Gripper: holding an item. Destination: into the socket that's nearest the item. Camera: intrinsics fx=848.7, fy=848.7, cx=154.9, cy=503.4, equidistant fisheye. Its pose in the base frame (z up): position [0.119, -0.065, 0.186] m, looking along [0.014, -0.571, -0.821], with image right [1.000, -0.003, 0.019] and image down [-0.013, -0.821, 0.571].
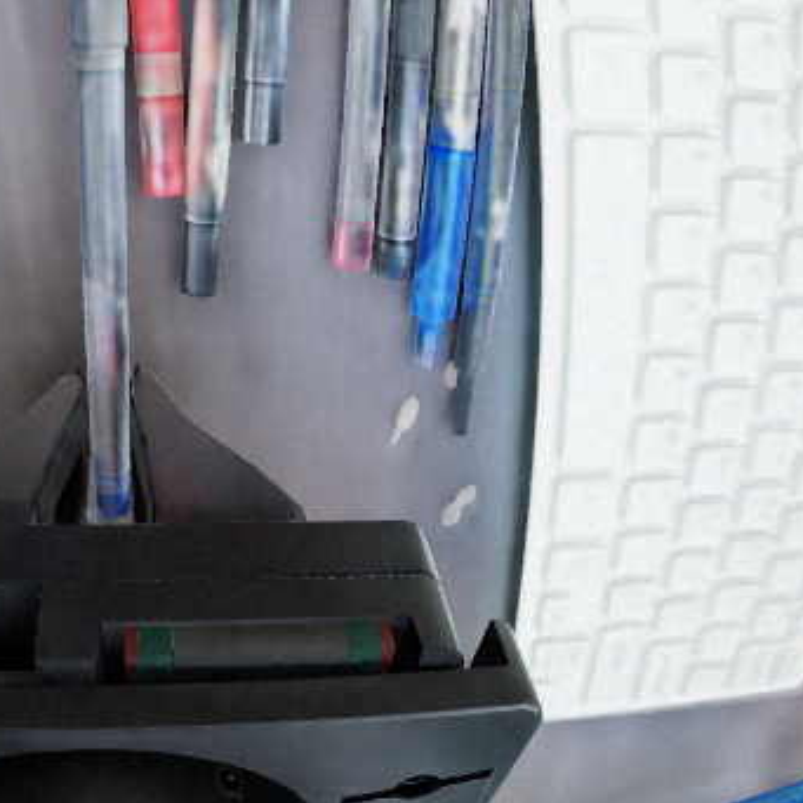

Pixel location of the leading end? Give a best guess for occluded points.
(113, 509)
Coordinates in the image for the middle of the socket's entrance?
(106, 512)
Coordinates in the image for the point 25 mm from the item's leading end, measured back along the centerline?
(109, 414)
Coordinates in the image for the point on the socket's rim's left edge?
(85, 513)
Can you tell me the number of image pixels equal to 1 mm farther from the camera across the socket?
2.5
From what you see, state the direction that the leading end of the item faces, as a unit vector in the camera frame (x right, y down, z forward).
[0.00, 0.80, 0.60]
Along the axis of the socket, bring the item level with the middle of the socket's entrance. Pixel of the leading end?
(113, 520)
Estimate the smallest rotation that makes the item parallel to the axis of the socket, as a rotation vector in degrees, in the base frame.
[-2, 0, 0]
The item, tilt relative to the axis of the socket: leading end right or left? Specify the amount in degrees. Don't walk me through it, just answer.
0°
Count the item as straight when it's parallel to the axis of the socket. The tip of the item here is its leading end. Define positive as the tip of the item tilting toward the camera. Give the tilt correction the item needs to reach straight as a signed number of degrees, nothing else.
2
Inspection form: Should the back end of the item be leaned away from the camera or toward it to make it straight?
The back end should be leaned 2° away from the camera.
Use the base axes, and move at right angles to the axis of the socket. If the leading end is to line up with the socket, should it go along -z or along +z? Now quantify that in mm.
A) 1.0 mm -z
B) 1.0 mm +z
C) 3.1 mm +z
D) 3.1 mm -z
D
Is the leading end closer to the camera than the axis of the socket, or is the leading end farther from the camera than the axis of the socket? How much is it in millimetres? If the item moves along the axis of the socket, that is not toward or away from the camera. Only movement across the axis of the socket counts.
3.2 mm closer
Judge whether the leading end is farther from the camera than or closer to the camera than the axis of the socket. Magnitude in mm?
3.2 mm closer
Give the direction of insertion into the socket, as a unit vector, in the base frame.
[0.00, -1.00, 0.00]
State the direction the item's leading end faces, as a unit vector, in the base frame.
[0.00, -1.00, -0.03]
